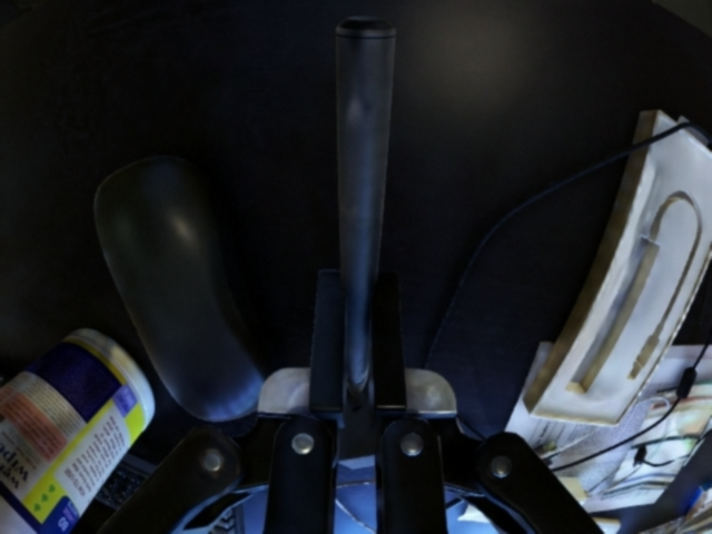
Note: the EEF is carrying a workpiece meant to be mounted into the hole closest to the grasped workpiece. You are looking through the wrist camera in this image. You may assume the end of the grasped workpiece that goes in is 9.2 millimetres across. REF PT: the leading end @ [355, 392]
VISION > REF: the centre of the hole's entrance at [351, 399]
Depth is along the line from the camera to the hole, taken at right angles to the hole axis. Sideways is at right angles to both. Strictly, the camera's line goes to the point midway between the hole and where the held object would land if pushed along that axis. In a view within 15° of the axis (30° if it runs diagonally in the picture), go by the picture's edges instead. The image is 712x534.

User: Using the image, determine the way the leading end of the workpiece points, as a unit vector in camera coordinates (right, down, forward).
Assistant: [-0.01, 0.68, 0.74]
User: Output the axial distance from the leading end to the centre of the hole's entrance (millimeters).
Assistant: 2.8 mm
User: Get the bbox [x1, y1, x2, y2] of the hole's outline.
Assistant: [338, 387, 364, 411]
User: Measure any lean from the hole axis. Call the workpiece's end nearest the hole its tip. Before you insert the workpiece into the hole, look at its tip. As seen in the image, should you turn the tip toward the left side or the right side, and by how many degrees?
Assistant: The right side, 10.8 degrees
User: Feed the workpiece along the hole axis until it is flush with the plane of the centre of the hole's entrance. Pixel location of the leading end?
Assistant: [356, 394]
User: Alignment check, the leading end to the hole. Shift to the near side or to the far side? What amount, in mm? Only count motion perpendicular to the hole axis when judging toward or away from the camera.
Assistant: near side, 1.1 mm
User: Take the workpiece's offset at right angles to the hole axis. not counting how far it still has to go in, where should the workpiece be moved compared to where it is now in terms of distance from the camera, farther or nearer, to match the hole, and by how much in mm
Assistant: nearer, 1.1 mm
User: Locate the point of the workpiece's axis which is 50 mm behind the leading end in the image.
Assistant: [357, 331]
